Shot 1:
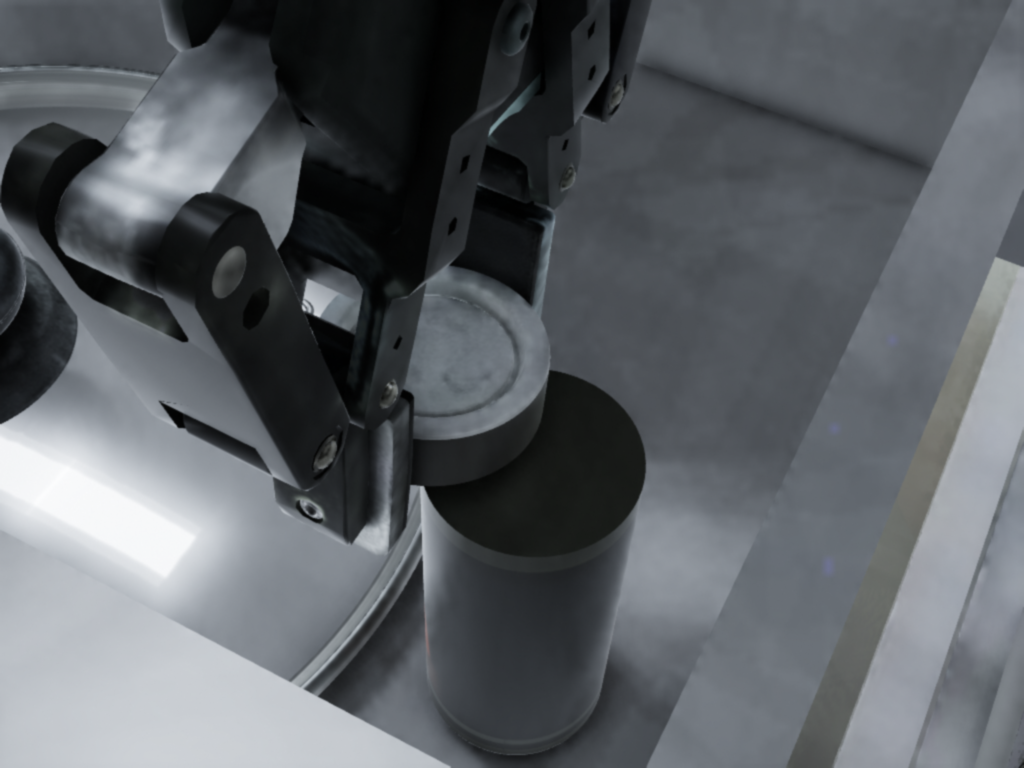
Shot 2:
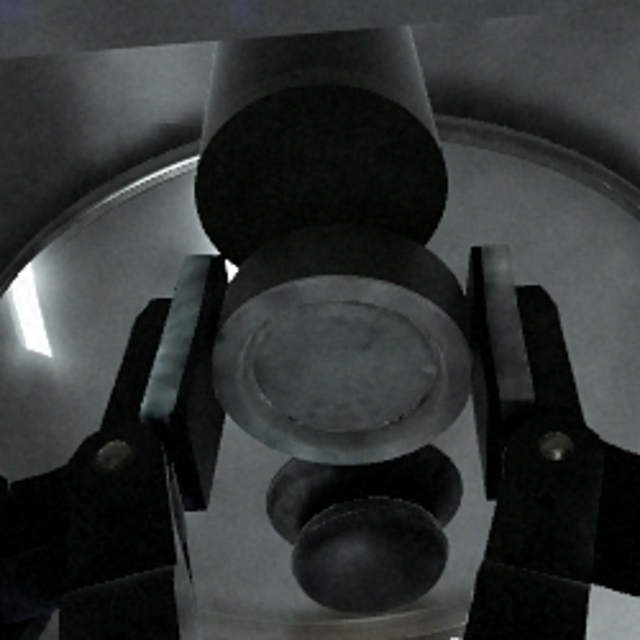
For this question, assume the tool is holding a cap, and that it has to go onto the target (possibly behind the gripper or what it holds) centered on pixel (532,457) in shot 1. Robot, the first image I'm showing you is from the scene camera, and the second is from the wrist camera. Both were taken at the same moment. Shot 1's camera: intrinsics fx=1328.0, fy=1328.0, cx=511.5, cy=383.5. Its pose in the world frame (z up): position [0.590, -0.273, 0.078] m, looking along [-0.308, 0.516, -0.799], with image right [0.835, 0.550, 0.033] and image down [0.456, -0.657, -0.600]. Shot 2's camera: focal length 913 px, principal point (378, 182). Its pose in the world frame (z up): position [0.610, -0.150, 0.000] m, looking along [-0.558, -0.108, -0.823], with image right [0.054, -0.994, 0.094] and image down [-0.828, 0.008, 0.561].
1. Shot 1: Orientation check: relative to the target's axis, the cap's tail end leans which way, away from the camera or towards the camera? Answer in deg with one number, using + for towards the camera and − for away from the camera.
-5.2
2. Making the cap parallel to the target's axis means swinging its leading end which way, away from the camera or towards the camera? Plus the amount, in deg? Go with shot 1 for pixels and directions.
away, 5.2 deg
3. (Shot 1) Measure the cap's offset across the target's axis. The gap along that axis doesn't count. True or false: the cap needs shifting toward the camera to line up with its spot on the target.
True
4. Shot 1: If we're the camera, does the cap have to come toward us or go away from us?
toward us
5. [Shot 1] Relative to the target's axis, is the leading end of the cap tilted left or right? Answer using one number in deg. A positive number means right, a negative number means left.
-2.6
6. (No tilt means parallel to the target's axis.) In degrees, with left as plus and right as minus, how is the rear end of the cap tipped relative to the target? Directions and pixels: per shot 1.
-2.6°
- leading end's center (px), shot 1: (429, 395)
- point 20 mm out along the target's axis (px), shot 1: (538, 391)
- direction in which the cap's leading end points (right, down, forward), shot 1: [-0.08, 0.67, 0.74]
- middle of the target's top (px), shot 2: (322, 196)
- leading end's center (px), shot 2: (345, 321)
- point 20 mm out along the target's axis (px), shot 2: (329, 277)
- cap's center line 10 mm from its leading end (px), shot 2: (343, 366)
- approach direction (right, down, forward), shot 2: [-0.09, -0.56, 0.82]
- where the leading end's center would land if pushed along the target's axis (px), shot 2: (343, 290)
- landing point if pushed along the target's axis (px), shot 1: (430, 420)
